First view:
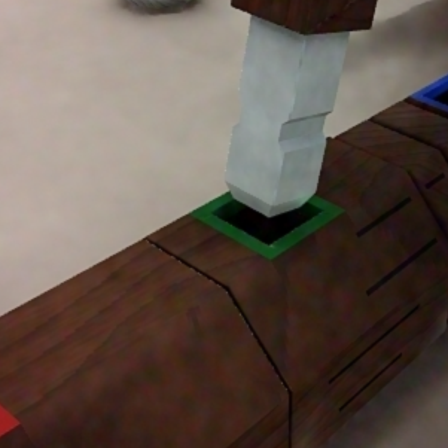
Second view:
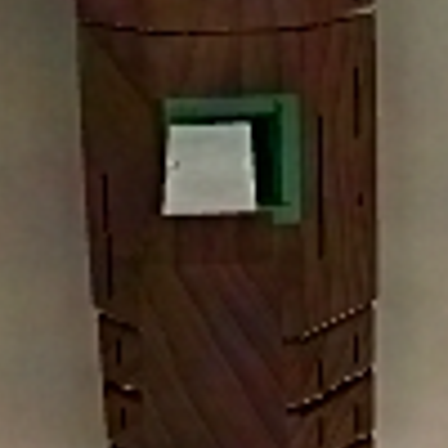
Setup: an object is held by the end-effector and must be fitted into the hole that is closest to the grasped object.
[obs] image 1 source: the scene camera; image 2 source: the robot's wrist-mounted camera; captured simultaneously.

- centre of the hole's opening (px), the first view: [267, 211]
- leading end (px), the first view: [267, 203]
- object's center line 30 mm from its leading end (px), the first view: [297, 42]
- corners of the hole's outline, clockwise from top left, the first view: [213, 213], [266, 183], [320, 210], [269, 243]
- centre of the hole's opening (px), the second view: [232, 162]
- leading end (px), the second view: [211, 149]
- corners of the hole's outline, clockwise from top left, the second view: [185, 120], [276, 116], [278, 202], [189, 206]
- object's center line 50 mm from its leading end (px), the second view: [212, 347]
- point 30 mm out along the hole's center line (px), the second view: [240, 221]
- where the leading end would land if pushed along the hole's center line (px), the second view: [210, 140]
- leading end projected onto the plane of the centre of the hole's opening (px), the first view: [267, 226]
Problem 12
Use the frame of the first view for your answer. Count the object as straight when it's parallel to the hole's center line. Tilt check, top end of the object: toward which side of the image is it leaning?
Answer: Right
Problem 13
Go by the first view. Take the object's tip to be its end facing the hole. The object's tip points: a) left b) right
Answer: a
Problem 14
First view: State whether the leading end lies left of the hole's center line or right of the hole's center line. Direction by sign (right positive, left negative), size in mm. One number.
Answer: -0.1
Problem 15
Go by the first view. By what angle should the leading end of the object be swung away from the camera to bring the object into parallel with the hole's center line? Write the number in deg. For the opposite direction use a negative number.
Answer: 9
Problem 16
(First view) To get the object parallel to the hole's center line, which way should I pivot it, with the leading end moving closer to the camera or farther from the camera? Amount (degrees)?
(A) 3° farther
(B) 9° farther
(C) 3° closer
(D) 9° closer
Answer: B
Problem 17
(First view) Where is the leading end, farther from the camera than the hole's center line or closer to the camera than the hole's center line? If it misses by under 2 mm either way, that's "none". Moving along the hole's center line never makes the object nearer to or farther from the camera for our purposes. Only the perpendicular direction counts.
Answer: closer
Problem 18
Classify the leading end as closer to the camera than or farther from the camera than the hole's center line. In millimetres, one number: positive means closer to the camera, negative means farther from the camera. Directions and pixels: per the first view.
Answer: 4.9
